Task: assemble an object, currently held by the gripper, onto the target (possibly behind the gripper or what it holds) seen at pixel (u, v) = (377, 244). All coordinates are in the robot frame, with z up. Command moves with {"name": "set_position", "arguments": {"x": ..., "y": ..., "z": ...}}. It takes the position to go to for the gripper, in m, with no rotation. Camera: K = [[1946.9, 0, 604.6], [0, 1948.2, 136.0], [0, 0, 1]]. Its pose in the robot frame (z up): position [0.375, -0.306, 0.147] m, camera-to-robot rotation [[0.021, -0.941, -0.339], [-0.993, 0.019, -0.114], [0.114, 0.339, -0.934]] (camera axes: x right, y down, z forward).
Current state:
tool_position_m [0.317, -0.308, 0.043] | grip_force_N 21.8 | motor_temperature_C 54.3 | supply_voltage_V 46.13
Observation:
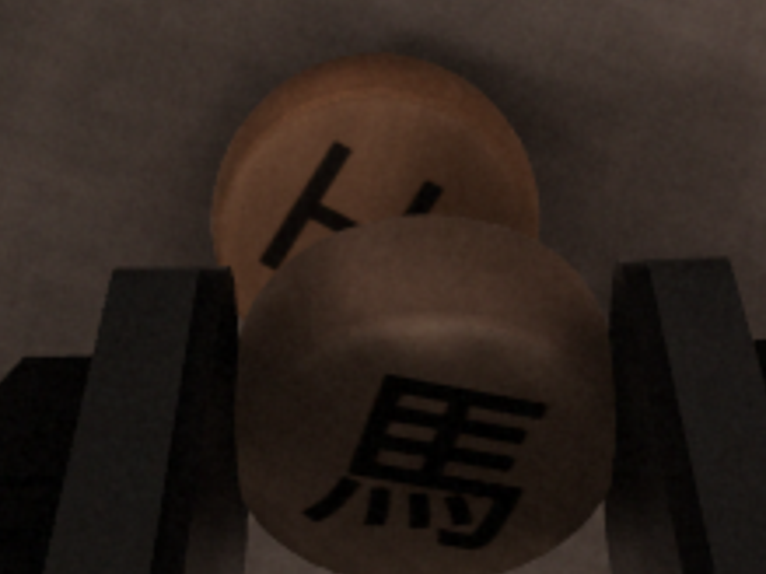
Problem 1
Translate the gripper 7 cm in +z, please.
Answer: {"name": "set_position", "arguments": {"x": 0.317, "y": -0.308, "z": 0.113}}
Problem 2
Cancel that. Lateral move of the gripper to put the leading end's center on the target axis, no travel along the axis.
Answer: {"name": "set_position", "arguments": {"x": 0.316, "y": -0.305, "z": 0.043}}
